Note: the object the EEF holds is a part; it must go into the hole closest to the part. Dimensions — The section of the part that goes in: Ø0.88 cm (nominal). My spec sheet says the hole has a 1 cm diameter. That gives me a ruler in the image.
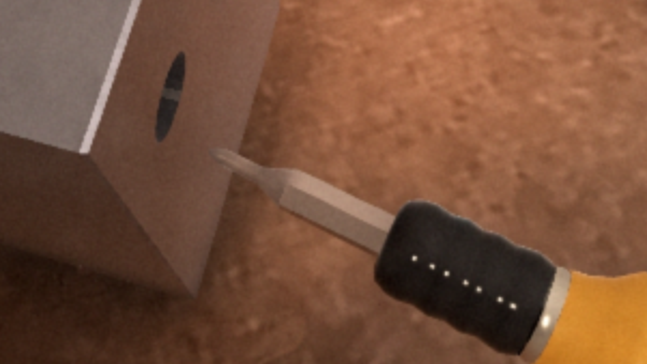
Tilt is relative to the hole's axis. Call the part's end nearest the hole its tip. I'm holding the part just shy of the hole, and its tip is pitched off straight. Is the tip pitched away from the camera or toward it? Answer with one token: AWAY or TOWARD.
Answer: AWAY
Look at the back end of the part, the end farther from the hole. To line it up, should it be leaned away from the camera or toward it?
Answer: Away
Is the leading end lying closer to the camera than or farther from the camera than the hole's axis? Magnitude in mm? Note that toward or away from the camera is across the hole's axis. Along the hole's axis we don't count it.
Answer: 1.5 mm closer
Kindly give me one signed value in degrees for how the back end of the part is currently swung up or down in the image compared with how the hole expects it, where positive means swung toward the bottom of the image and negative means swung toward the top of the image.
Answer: +10.8°
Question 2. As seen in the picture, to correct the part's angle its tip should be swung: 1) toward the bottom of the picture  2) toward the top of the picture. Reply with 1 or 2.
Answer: 1
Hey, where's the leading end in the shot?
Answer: [208, 150]
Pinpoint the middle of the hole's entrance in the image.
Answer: [171, 96]
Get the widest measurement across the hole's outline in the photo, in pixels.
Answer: 94
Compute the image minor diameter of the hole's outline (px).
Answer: 19
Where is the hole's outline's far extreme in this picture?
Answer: [179, 100]
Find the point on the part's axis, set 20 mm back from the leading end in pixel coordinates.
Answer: [388, 238]
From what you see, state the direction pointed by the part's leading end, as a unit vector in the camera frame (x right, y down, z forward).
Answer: [-0.88, -0.39, 0.26]
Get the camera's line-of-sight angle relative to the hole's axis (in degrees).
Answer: 78.2
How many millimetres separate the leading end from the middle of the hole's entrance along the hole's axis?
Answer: 5.6 mm
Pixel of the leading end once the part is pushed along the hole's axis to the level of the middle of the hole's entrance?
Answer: [157, 136]
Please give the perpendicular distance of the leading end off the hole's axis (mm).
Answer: 4.6
